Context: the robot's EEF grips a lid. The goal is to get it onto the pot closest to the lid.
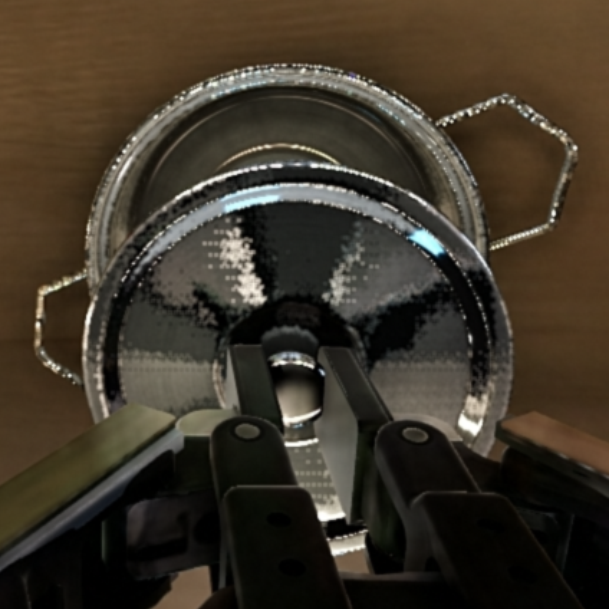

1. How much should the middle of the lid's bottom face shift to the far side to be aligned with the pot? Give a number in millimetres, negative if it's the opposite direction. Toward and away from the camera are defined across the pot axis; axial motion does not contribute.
-18.8

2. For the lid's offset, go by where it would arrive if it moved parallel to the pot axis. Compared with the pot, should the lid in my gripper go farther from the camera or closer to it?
It should go closer to the camera.

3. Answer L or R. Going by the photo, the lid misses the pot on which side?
R

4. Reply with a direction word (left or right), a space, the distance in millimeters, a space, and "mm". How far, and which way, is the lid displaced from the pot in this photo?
right 1.9 mm

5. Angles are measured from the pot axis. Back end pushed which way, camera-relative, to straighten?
Away from the camera.

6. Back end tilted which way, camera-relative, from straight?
Toward the camera.
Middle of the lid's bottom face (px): (289, 370)
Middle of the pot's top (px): (278, 268)
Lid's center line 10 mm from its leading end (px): (290, 387)
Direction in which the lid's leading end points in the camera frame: [0.14, -0.26, 0.95]
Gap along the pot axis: 19.1 mm
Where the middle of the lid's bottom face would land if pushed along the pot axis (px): (287, 338)
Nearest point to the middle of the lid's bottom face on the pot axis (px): (278, 294)
